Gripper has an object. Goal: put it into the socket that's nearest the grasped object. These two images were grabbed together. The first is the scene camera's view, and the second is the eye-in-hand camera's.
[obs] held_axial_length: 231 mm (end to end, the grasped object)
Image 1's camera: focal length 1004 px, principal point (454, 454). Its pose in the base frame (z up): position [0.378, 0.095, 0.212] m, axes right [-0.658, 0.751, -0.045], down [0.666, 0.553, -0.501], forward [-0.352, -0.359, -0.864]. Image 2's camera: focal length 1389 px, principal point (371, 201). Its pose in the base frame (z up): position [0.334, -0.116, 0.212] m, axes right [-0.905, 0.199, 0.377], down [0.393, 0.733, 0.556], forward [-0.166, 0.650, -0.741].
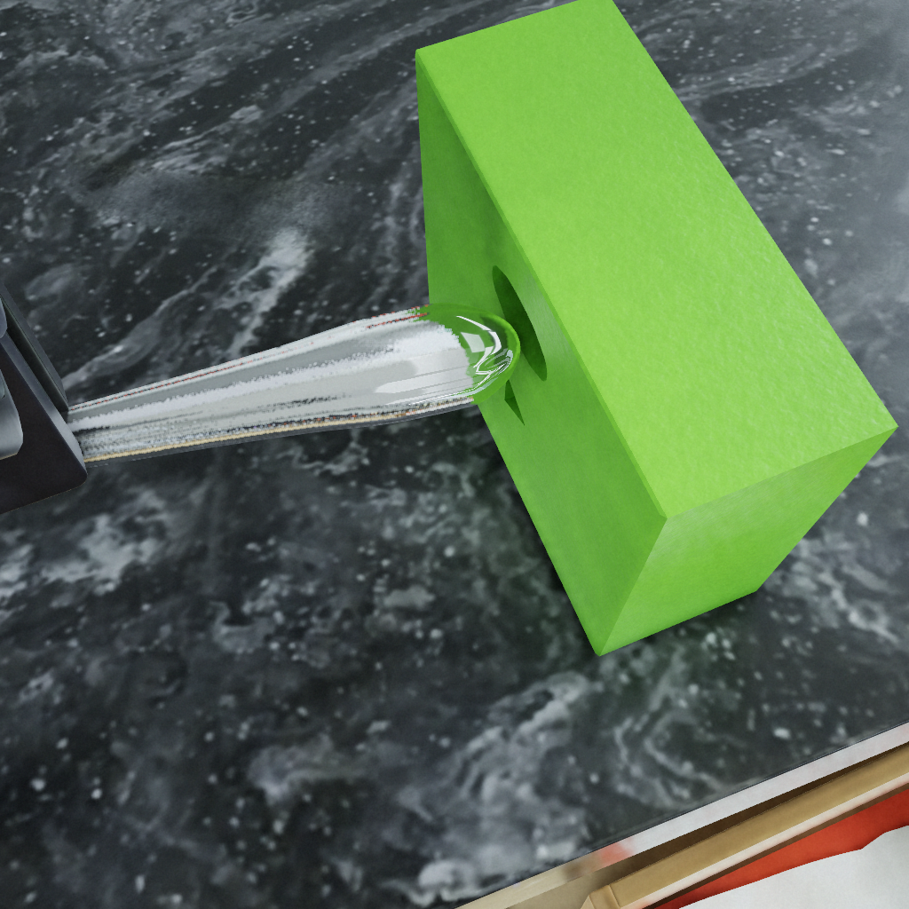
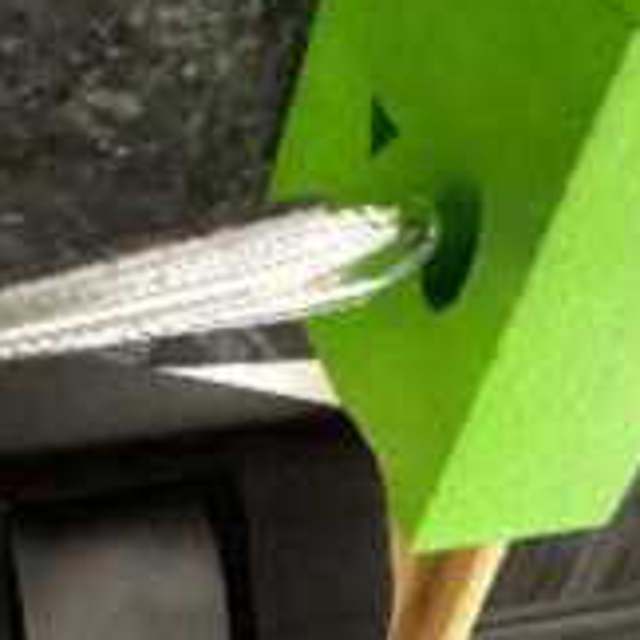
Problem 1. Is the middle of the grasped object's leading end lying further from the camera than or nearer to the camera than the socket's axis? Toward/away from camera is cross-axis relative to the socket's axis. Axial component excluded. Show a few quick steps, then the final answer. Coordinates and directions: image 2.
Image 2: leading end at (434, 230), socket at (450, 244)
Image 1: leading end at (516, 339), socket at (518, 322)
Let g be the gap along the axis, d the offset away from image 2's camera, and s the offset downward in image 2
s ≈ -2.3 mm
In image 2 it looks 2.2 mm out along the axis: 0.87 g + 0.49 d = 2.2
In image 1 it looks 2.8 mm across the axis (down is positive): 0.95 d + 0.33 s = 2.8
Solving: g = 0.4 mm, d = 3.7 mm
Answer: further

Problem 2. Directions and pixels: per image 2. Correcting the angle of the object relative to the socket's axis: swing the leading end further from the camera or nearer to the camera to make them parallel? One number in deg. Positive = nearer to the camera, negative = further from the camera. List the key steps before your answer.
If it were straight, the object would be seen about 61° from end-on
It's seen about 53° from end-on
Its rear end leans 61 - 53 = 8° nearer to the camera, so its leading end points further from the camera
Answer: 8
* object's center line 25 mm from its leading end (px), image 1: (389, 370)
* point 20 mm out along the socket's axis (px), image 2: (328, 249)
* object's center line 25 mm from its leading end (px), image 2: (295, 255)
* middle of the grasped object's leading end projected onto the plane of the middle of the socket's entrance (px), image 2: (437, 229)
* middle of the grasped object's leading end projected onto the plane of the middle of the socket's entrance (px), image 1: (519, 338)

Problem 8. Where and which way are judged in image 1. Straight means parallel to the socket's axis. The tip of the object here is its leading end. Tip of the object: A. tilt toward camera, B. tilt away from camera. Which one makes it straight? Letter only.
A

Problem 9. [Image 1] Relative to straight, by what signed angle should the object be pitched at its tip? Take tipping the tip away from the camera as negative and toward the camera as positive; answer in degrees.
+9°
